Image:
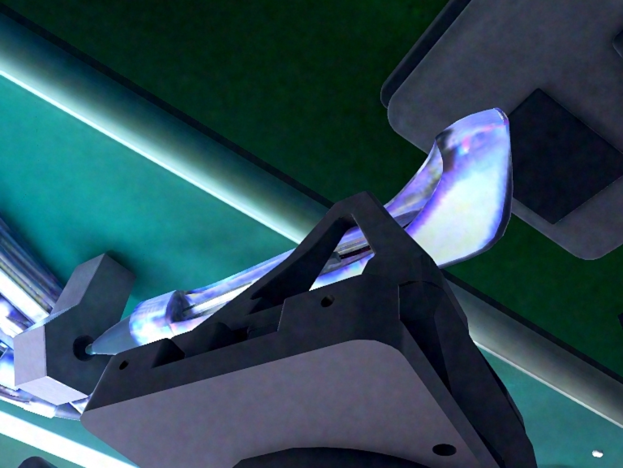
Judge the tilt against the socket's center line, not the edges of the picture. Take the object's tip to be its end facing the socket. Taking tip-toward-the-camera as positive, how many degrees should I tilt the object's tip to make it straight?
-8.1 degrees
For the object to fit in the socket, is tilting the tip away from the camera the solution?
Yes
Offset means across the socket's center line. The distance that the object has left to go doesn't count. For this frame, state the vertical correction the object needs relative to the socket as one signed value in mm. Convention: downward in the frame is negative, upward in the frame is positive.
+1.5 mm
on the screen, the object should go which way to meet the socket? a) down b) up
b
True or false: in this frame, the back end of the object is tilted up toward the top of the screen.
True
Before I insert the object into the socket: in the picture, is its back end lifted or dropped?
Lifted
